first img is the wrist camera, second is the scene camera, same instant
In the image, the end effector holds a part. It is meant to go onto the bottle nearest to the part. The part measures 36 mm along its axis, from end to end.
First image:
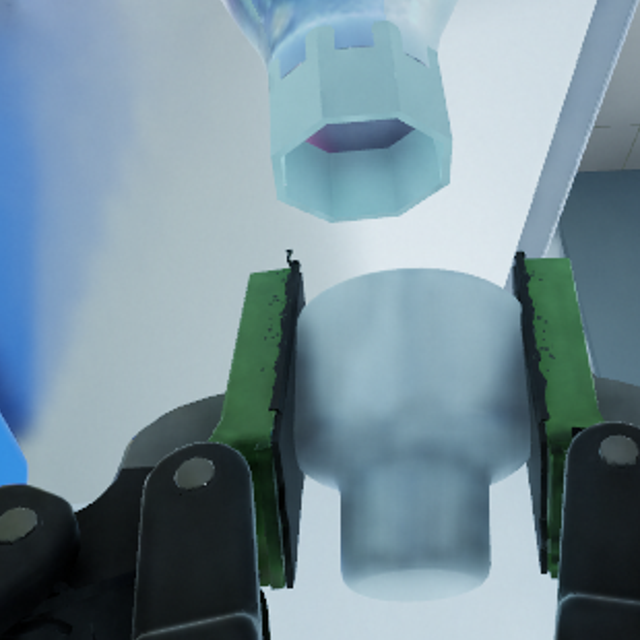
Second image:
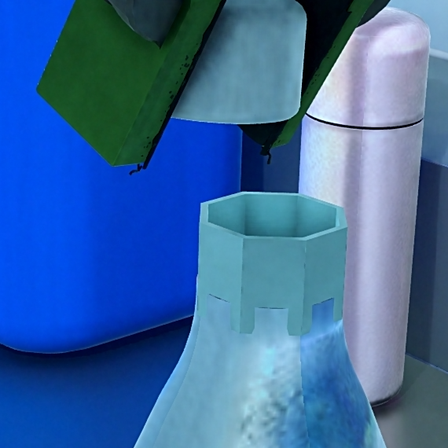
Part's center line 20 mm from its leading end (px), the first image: (414, 456)
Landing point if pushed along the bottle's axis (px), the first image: (398, 215)
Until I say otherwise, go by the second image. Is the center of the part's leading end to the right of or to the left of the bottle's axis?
Left
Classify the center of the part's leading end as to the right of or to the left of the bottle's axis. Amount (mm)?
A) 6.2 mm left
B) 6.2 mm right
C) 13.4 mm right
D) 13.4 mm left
D
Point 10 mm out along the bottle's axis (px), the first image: (369, 226)
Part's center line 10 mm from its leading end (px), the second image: (210, 53)
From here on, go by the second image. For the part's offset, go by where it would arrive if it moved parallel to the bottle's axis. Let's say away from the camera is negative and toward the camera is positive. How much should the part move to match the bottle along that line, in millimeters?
+5.4 mm
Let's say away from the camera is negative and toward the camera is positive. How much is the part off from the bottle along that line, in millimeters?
-5.4 mm
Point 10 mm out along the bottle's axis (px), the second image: (275, 163)
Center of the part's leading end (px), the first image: (412, 320)
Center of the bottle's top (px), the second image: (273, 214)
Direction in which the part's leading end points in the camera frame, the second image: [-0.10, 0.96, 0.26]
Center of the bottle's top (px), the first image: (363, 170)
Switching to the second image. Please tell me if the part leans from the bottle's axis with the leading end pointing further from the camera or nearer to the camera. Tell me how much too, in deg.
5 degrees nearer
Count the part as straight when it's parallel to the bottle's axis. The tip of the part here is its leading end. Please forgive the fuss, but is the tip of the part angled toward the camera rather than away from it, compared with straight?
Yes
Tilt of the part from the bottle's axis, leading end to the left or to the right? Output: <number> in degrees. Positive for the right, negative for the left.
-3
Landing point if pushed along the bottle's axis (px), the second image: (202, 202)
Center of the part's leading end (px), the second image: (205, 106)
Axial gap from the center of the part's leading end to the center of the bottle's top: 18.8 mm
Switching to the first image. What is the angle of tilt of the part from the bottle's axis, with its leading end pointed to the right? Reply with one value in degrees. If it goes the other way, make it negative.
+6
